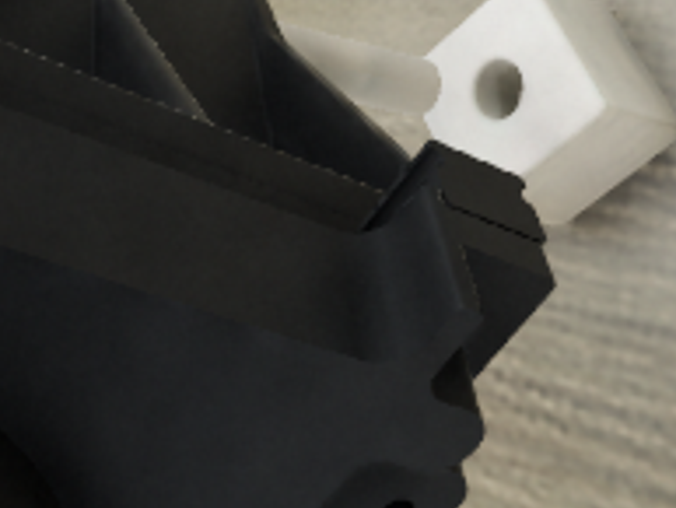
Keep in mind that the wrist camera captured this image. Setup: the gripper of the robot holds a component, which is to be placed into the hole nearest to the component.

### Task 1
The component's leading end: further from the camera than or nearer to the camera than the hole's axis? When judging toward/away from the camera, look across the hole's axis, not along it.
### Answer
Further
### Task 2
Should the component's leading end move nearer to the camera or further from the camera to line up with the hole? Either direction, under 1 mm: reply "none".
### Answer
Nearer
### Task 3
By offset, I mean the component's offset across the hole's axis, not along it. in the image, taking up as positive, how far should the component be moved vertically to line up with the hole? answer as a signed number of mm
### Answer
+3 mm
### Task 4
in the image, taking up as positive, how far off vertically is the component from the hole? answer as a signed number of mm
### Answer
-3 mm
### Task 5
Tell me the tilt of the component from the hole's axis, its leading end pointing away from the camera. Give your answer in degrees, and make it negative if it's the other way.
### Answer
-8
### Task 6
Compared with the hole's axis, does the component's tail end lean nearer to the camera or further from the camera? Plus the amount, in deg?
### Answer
8° further
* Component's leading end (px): [422, 88]
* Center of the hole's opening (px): [495, 88]
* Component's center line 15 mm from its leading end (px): [350, 71]
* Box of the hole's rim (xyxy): [470, 57, 521, 120]
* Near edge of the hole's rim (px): [520, 95]
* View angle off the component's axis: 47°
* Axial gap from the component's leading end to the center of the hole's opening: 16 mm
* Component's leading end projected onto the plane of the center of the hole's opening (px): [479, 102]
